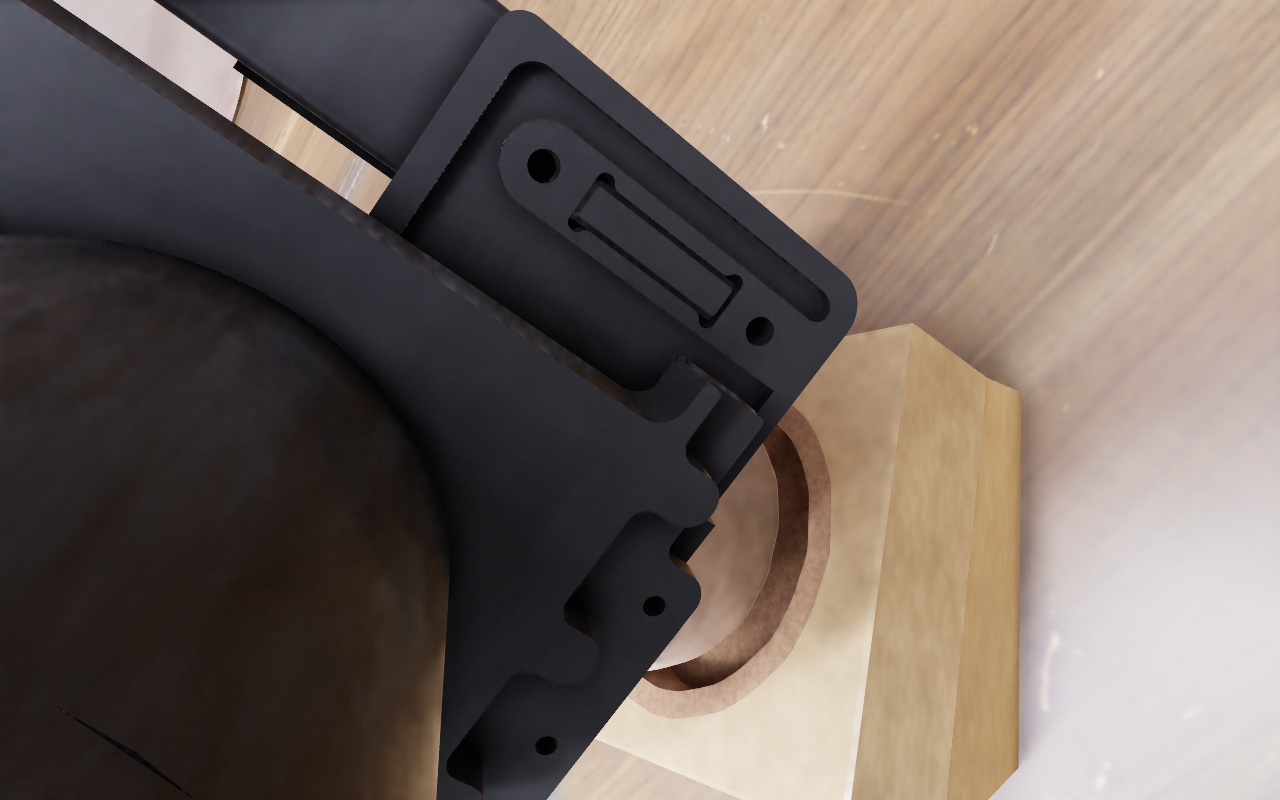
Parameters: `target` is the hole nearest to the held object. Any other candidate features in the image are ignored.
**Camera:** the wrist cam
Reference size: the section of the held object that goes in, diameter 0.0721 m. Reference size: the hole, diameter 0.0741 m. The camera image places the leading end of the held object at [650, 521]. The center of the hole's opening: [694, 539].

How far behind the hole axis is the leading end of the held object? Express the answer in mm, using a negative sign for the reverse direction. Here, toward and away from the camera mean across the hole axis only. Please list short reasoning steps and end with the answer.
Leading end at [650, 521], hole at [694, 539]
Gap along the axis ≈ 12.2 mm
Pushed straight in, it lands at [685, 534]
Its miss has a component of 10.0 px away from the viewer
Scale that way ≈ 2.55 px/mm
Offset = 10.0 / 2.55 = 3.9 mm
Answer: 3.9
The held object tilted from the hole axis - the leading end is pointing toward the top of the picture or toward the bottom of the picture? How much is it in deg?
1° up
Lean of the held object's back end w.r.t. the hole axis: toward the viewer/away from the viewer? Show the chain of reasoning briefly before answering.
Leading end at [650, 521]
10 mm back along its center line: [628, 514]
If it were straight, that would be at [620, 510]
The difference has a component of 7.5 px toward the viewer
At about 2.41 px/mm, that's 7.5 / 2.41 = 3.1 mm
Its back end leans asin(3.1 / 10) = 18° that way, so its leading end points away from the viewer
Answer: toward
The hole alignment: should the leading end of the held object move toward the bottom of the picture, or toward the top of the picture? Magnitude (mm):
0.5 mm down
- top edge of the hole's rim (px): [740, 404]
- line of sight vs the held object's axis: 34°
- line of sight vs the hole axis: 49°
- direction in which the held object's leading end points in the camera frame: [0.55, 0.29, 0.79]
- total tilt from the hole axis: 18°
